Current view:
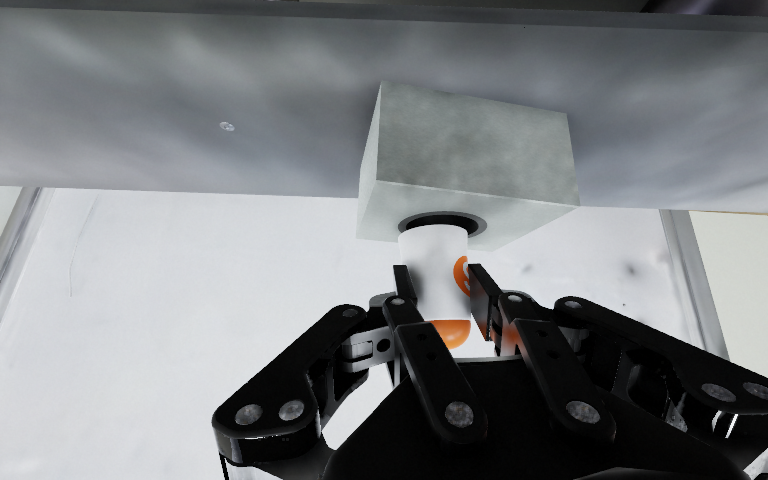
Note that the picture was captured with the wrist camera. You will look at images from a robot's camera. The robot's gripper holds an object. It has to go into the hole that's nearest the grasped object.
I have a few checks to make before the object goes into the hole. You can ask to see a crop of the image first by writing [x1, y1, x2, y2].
[310, 170, 500, 360]
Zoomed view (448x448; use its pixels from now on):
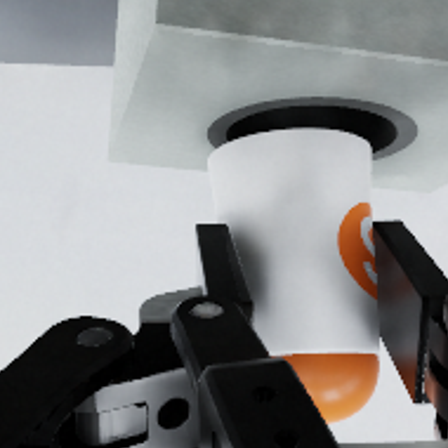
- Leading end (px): (288, 158)
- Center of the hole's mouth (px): (310, 137)
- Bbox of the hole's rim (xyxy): [225, 105, 397, 163]
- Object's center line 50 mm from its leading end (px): (308, 387)
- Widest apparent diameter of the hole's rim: 172 px
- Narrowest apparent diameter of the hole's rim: 57 px
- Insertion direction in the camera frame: [0.04, -0.95, 0.30]
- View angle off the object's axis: 71°
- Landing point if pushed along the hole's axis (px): (288, 142)

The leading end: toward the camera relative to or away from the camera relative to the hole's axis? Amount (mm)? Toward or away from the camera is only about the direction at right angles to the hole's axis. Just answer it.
Away, 3.1 mm
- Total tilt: 4°
